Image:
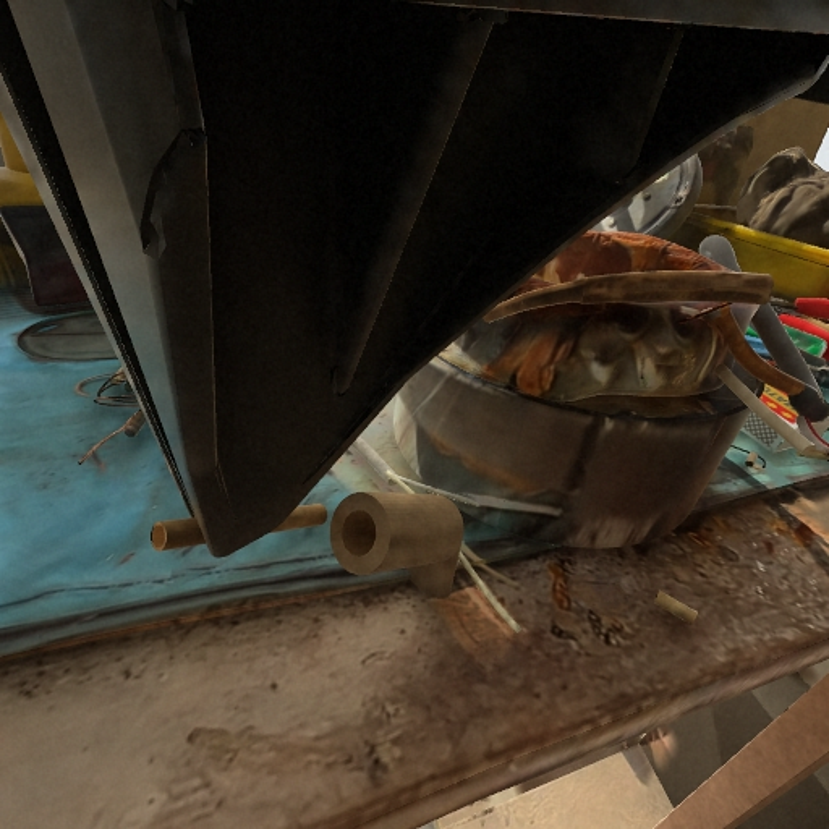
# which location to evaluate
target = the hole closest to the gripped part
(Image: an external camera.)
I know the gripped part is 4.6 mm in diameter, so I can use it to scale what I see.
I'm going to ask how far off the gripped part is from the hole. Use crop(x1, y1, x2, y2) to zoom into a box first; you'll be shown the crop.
crop(230, 420, 400, 590)
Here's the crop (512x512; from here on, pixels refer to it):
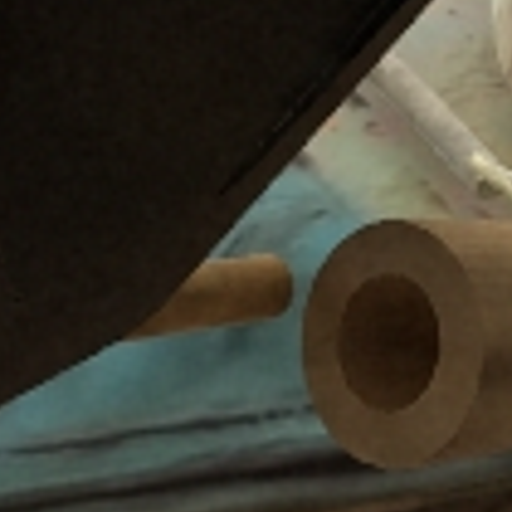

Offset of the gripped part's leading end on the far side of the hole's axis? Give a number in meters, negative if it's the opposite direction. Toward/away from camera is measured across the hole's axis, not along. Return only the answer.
0.010

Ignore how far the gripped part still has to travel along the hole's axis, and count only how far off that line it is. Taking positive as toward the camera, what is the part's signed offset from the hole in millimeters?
-10 mm
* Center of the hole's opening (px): (387, 341)
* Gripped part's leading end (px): (270, 286)
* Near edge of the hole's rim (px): (440, 340)
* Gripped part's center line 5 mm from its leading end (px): (220, 293)
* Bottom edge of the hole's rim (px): (388, 413)
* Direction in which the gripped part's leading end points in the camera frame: [0.54, 0.08, 0.84]
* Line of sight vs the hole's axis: 41.4 degrees
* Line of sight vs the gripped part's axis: 44.0 degrees
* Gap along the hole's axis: 0.002 m
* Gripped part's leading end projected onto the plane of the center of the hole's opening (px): (286, 286)
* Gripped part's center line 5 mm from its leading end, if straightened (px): (219, 287)
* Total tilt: 5.2 degrees
